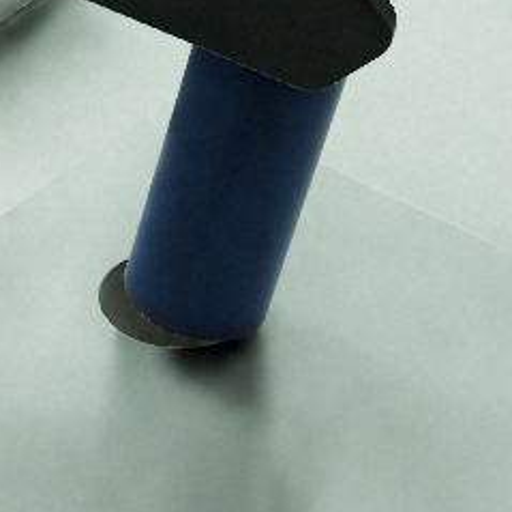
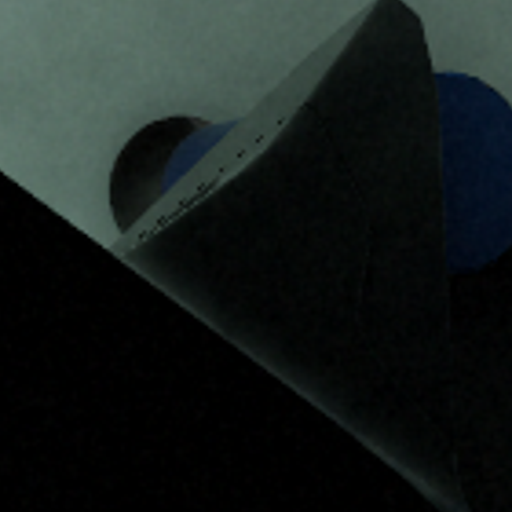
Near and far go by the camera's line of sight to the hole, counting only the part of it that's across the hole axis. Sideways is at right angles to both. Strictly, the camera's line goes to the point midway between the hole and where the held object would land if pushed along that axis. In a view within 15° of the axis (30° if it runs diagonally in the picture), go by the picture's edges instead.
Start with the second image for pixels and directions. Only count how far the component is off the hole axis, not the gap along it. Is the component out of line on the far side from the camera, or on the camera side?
On the far side from the camera, 3.9 mm.
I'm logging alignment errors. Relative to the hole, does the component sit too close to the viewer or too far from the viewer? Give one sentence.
It sits too far from the viewer.
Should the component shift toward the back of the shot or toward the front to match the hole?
Toward the front
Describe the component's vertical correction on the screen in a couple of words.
Move it down
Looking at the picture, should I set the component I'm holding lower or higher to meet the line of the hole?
lower
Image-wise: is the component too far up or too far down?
Too far up
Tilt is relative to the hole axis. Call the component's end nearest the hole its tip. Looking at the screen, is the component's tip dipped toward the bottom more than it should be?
Yes
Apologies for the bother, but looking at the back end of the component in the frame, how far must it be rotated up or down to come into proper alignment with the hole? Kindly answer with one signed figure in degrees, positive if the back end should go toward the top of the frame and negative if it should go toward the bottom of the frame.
-11°
